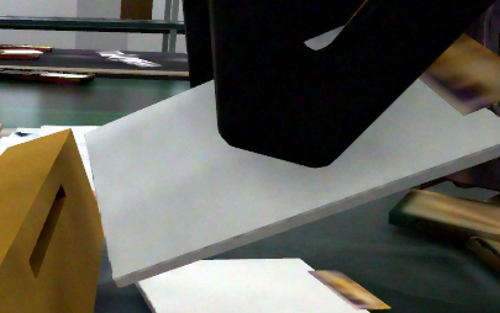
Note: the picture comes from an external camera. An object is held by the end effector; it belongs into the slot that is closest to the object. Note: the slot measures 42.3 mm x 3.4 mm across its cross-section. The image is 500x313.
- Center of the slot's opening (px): [50, 222]
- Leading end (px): [96, 200]
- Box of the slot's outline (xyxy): [28, 182, 66, 280]
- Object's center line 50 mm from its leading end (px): [381, 90]

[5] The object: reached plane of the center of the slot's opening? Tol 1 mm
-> No
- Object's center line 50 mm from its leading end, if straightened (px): [390, 118]

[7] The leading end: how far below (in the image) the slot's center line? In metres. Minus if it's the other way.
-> -0.0018

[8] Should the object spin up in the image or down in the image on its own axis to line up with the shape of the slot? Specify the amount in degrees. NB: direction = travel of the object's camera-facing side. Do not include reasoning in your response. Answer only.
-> Up, 24.3°

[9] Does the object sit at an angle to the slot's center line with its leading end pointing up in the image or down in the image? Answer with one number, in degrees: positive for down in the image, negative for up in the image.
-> 5.5

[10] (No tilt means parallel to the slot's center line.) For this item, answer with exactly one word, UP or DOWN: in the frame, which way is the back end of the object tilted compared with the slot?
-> UP

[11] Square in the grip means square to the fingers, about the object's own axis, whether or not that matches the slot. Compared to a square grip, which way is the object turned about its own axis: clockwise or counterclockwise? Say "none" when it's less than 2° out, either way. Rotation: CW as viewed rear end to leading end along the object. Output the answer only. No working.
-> Counterclockwise

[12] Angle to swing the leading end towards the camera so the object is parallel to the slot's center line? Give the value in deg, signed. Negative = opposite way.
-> 1.2

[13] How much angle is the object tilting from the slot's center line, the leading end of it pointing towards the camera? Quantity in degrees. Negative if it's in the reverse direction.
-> -1.2
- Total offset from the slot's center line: 0.0019 m
